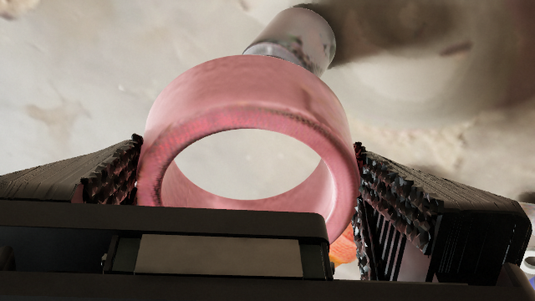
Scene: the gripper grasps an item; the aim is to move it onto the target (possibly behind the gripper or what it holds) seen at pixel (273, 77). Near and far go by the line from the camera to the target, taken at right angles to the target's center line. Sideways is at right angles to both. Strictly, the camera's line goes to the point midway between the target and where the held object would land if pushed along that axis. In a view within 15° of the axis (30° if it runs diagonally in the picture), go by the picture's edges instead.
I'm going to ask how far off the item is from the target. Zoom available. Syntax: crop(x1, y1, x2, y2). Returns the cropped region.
crop(70, 0, 350, 280)
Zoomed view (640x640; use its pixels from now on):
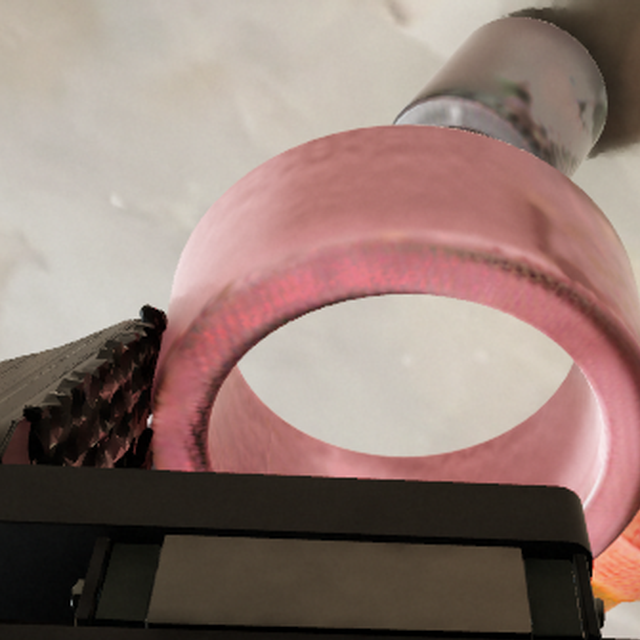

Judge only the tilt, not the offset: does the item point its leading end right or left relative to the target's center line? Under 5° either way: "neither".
Left

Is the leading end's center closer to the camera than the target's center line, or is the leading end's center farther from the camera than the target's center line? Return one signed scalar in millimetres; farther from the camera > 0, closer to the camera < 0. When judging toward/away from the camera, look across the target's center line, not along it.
14.2

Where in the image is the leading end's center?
[405, 323]

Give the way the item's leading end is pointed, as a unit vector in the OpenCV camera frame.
[-0.03, -0.63, 0.78]

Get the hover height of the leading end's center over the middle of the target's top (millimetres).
18.8 mm

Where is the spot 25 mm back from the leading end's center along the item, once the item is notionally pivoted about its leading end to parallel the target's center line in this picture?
[331, 425]

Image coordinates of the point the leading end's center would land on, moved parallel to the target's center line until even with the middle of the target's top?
[454, 257]
